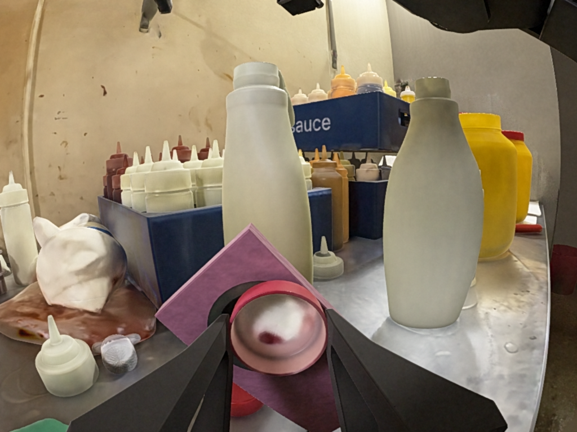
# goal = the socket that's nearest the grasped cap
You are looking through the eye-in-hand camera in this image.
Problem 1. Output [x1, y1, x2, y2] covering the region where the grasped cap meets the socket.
[170, 192, 410, 432]
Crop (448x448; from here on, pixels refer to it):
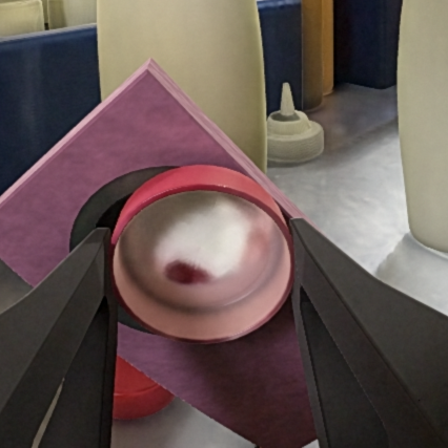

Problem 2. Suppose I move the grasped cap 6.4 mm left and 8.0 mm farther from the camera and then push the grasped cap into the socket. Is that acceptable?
No. Tilt the grasped cap's back end 4° farther from the camera, pivoting on its leading end. Then make that move, and guide it straight in.

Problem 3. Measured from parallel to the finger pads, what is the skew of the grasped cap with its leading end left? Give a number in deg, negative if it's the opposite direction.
0
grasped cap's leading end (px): (201, 239)
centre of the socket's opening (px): (172, 260)
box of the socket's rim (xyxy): [89, 185, 257, 323]
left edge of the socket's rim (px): (88, 255)
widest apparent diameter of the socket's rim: 168 px
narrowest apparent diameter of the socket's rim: 136 px
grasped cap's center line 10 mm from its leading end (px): (201, 261)
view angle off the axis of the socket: 34°
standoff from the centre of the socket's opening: 3.4 mm
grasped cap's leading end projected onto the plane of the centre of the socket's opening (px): (200, 232)
